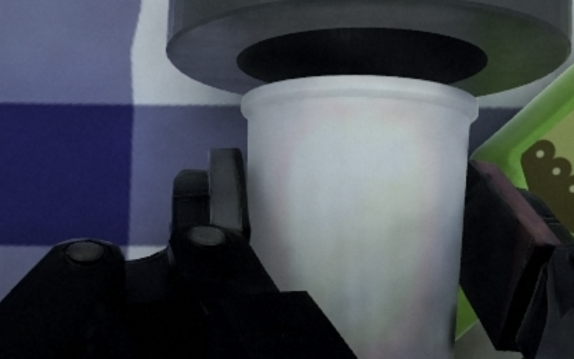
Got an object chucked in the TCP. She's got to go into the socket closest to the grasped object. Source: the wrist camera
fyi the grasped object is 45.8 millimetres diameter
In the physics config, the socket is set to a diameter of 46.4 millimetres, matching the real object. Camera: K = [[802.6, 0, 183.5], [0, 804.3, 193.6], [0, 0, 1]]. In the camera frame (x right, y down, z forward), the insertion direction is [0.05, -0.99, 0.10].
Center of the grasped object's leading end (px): (356, 104)
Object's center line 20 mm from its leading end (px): (352, 204)
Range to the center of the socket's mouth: 15.8 cm
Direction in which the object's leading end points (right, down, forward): [0.06, -0.99, 0.11]
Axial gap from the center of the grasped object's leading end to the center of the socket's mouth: 5.8 mm
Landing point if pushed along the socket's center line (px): (357, 75)
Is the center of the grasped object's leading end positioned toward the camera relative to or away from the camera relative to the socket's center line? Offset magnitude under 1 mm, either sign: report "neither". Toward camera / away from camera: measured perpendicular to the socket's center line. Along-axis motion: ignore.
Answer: Away
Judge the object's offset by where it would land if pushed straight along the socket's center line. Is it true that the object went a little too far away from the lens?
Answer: Yes
